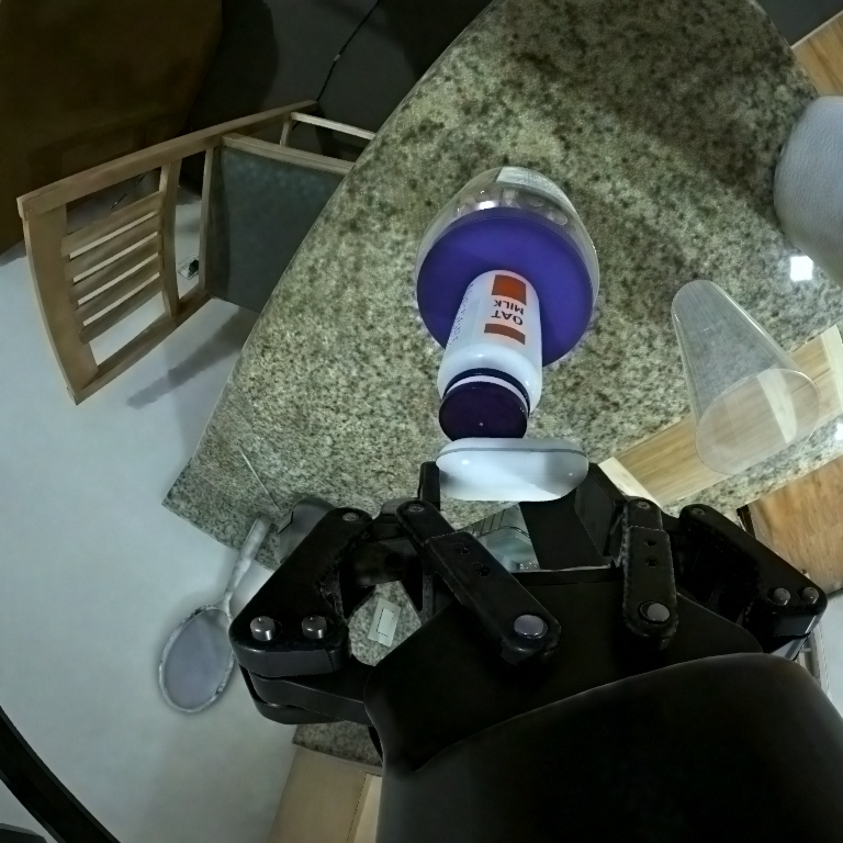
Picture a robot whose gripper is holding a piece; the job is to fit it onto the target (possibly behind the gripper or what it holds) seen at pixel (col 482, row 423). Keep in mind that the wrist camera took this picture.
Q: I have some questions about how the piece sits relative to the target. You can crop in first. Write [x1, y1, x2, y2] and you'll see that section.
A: [360, 280, 630, 550]
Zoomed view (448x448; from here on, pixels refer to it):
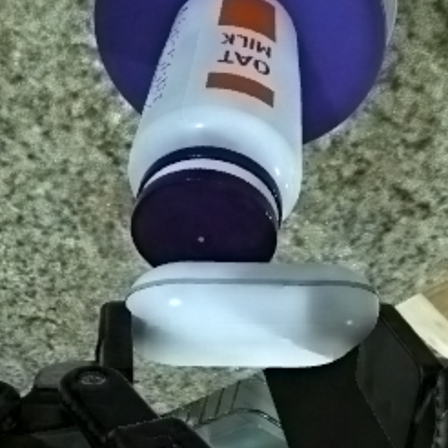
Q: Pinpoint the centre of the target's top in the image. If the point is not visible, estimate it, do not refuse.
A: (202, 237)
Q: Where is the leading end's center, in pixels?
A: (248, 282)
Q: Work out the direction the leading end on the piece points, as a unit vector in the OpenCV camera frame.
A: [0.04, -0.93, 0.37]
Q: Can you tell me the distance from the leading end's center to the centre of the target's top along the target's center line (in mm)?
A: 13 mm
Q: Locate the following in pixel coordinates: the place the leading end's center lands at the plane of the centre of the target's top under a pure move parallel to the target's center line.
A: (252, 243)
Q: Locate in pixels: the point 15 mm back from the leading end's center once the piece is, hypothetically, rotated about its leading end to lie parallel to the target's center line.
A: (242, 330)
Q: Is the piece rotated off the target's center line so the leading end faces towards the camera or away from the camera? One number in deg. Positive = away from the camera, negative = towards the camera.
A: -24
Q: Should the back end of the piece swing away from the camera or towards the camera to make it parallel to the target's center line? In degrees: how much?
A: towards, 24 degrees
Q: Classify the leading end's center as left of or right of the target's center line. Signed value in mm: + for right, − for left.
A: 13
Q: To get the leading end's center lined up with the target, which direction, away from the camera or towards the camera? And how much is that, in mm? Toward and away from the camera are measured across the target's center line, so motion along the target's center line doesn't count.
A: 0 mm
